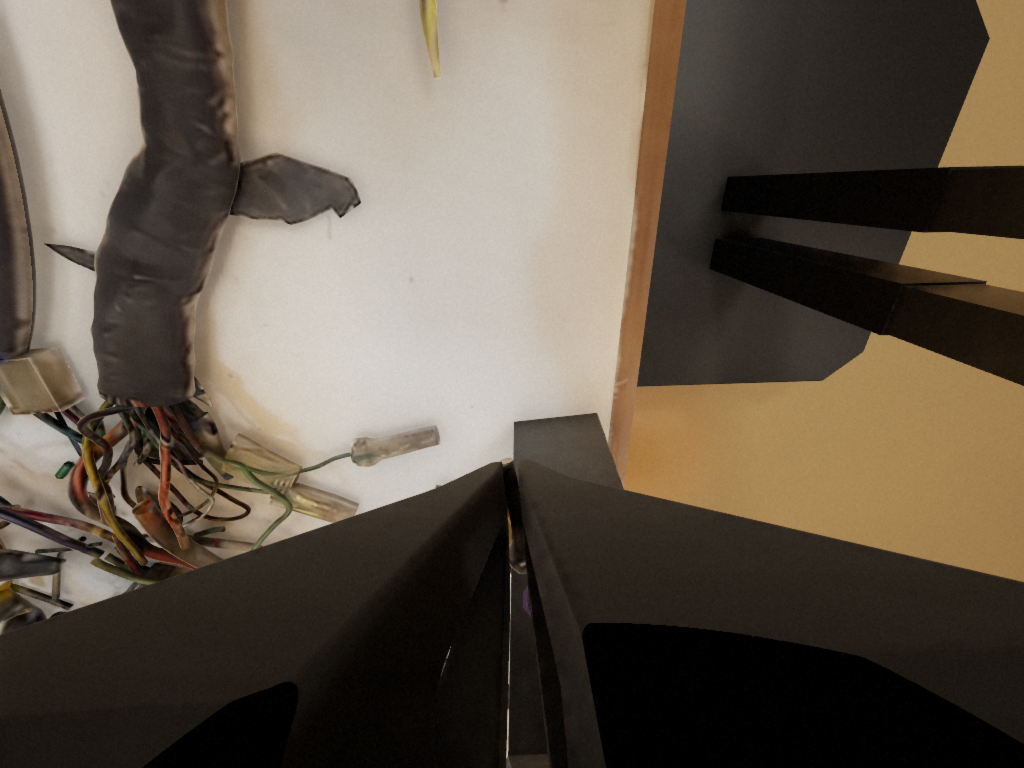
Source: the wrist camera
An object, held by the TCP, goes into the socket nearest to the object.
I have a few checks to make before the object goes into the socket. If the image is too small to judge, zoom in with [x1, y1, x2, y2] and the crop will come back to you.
[420, 410, 700, 690]
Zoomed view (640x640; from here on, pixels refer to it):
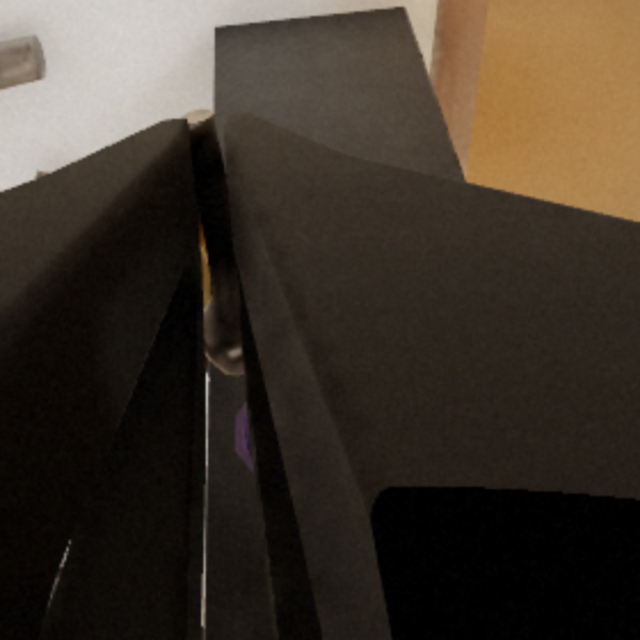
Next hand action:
Tilt the object's tail end 15° closer to the camera, pivoting on its leading end. Shift the object 4.3 mm right. Then guide it straight in.
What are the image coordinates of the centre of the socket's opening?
(291, 429)
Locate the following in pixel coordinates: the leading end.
(237, 362)
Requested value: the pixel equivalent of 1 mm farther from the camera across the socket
8.8
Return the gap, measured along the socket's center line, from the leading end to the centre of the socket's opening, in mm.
12.0 mm
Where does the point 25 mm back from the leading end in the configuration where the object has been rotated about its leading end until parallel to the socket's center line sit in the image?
(203, 168)
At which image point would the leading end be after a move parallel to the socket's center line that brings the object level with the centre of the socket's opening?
(251, 439)
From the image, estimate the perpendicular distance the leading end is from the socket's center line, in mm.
4.3 mm
